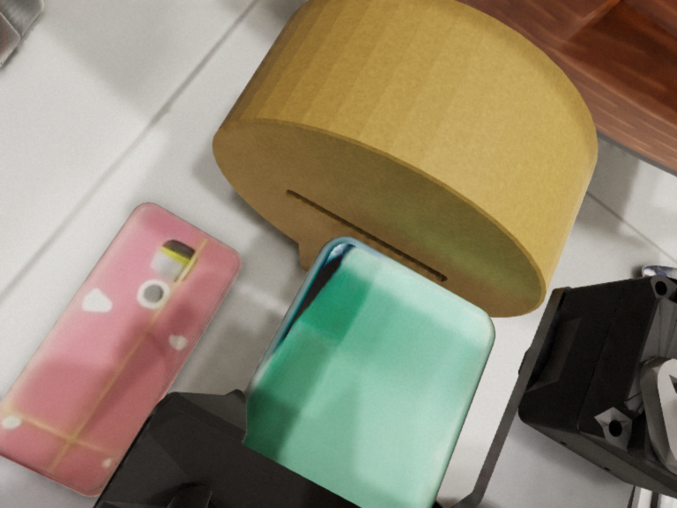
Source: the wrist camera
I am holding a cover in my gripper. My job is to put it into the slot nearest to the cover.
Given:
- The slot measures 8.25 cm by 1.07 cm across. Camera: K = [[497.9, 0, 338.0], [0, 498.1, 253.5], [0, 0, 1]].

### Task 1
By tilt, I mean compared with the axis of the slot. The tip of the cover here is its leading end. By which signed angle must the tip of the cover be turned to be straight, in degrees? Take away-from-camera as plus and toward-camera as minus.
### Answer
-4°
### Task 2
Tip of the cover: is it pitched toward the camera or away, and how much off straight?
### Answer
Away, 4°
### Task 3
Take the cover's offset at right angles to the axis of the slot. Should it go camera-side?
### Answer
No.
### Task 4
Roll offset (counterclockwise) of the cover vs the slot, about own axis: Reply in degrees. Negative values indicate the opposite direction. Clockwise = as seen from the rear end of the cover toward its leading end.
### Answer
1
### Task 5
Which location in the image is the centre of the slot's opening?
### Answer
[367, 236]
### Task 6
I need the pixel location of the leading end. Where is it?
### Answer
[417, 274]
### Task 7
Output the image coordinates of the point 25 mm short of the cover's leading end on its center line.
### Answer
[393, 328]
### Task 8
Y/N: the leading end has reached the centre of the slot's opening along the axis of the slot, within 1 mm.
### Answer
No
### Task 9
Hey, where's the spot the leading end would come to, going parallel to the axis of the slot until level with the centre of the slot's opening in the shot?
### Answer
[427, 253]
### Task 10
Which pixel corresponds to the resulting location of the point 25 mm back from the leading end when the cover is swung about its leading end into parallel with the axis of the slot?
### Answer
[392, 329]
